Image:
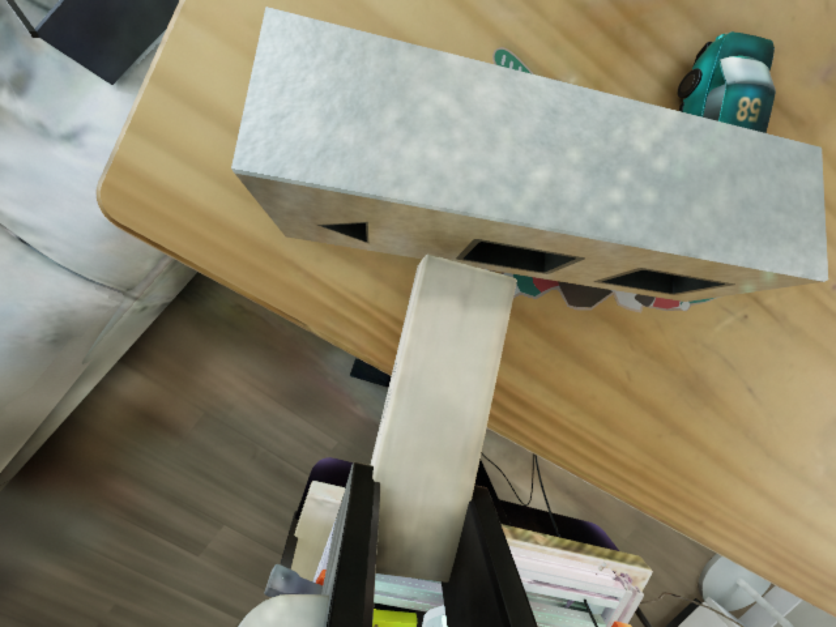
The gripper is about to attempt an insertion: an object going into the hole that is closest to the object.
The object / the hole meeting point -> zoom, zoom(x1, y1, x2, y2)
zoom(170, 127, 670, 627)
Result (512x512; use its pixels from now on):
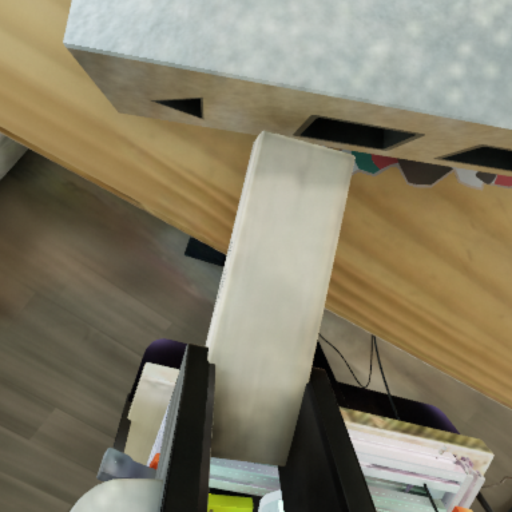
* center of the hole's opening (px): (354, 135)
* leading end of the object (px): (302, 147)
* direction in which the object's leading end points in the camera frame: [0.23, -0.97, 0.08]
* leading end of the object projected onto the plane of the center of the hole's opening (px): (304, 125)
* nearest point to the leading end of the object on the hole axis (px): (352, 156)

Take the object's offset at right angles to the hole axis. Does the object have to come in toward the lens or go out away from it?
out

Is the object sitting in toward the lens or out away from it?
in

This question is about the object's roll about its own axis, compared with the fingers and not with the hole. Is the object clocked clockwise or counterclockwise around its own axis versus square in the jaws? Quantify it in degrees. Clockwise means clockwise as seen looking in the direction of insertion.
2° counterclockwise

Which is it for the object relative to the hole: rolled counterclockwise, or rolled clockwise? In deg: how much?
1° clockwise

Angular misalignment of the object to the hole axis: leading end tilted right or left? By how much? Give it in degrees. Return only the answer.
7° right

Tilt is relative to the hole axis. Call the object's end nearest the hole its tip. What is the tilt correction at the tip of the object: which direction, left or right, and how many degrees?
Left, 7°

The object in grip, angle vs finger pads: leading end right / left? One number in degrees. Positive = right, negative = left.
-2

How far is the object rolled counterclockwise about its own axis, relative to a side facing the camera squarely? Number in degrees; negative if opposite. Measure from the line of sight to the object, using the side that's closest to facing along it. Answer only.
-15
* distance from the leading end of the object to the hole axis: 14.5 mm
